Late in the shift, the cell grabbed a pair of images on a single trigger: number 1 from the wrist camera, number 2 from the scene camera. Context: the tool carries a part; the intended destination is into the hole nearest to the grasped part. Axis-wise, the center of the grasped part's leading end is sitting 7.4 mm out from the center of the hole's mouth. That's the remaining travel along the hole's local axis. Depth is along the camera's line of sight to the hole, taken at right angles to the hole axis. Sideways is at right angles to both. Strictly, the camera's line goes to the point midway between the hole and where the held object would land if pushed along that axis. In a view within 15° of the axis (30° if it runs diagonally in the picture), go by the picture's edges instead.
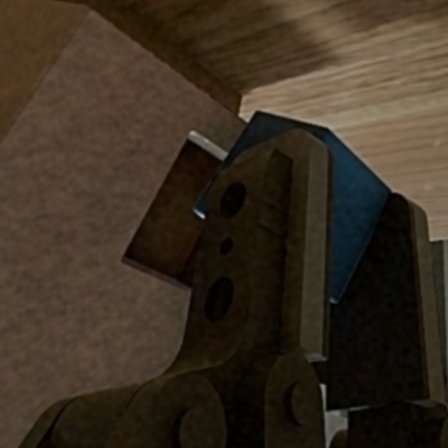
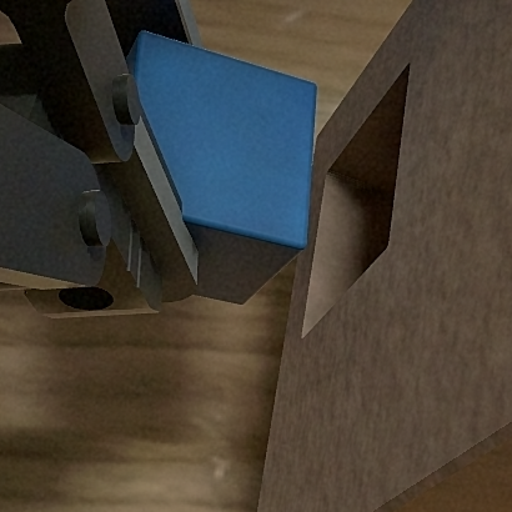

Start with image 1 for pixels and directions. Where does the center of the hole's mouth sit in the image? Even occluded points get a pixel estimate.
[202, 217]

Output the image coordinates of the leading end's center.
[259, 186]

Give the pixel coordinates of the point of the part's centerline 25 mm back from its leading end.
[332, 215]

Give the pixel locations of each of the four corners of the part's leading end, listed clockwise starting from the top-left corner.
[255, 108], [319, 167], [264, 264], [190, 208]

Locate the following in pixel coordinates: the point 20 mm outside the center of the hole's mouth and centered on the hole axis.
[261, 246]

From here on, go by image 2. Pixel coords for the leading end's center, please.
[279, 199]

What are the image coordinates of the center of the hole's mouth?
[353, 205]

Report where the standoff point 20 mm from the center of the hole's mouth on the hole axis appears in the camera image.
[215, 155]

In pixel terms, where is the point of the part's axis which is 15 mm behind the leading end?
[179, 173]

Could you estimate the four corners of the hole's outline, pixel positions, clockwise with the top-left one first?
[410, 59], [388, 246], [300, 340], [326, 172]

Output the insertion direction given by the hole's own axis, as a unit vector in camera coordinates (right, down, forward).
[0.89, 0.27, 0.37]

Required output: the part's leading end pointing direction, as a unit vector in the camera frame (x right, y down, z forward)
[0.89, 0.16, 0.43]

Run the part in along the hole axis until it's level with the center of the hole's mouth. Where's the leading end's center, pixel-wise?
[326, 215]

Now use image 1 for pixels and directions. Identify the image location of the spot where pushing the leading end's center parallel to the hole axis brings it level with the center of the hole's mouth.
[239, 178]

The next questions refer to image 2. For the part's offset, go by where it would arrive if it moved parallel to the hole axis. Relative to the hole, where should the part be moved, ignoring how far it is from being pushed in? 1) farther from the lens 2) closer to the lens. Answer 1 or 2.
2

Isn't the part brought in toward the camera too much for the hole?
No

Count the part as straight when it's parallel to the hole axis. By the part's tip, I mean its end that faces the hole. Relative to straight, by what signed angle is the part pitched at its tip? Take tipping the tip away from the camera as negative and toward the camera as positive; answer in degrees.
-5°

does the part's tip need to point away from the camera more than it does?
no

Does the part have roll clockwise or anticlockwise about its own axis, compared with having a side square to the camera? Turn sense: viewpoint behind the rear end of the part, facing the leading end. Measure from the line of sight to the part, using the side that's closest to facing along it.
Anticlockwise

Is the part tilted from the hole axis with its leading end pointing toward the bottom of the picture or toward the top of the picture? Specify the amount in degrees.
Up, 5°

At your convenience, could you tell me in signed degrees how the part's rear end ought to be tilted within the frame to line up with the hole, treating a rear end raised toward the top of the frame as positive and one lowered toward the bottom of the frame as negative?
+5°

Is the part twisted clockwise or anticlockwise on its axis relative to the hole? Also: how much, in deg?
Clockwise, 6°

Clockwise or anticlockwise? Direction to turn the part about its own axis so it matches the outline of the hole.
Anticlockwise
